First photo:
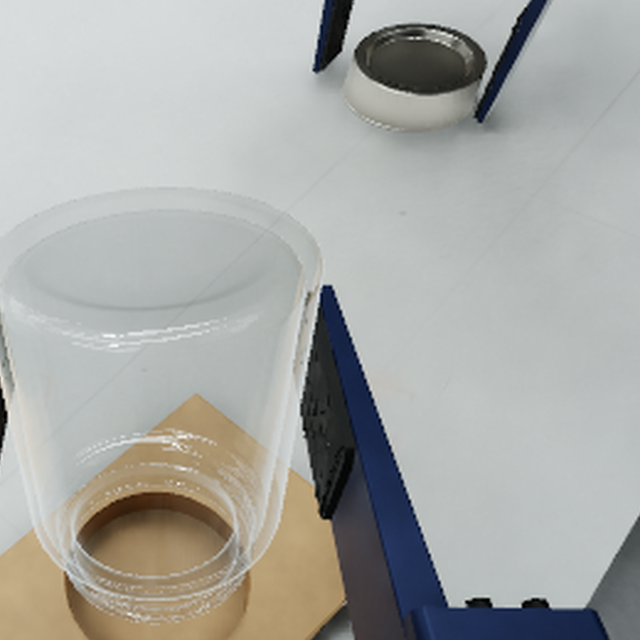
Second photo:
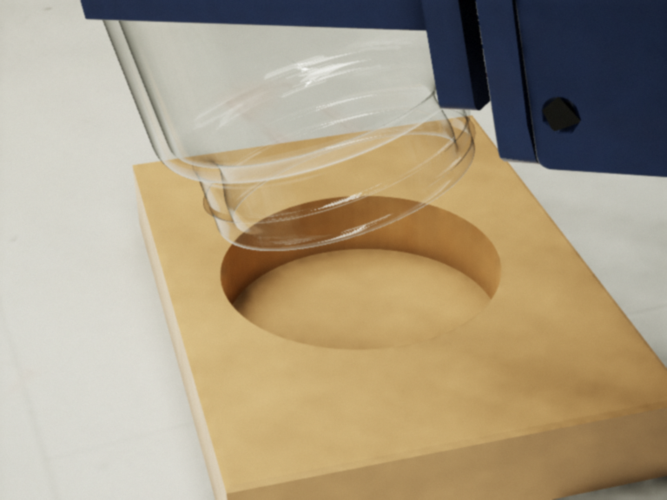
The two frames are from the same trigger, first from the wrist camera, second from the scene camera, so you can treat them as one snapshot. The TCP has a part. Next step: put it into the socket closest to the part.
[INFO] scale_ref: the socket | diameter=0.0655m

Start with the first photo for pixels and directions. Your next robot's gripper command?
Swing the part's upper end 18° to the near side, pivoting on its bottom. Move the part 3 mm to the near side. Then guide it straight in.
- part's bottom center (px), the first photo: (154,545)
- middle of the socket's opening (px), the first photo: (156,574)
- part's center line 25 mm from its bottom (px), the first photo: (153,492)
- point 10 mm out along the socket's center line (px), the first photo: (156,564)
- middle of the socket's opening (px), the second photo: (360,266)
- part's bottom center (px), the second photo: (346,188)
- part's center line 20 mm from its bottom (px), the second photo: (319,108)
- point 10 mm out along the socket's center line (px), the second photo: (359,229)
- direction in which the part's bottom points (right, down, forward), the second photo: [0.30, 0.88, 0.38]
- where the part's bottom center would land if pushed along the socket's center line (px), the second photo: (348,263)
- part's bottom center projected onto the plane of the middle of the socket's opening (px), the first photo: (155,566)
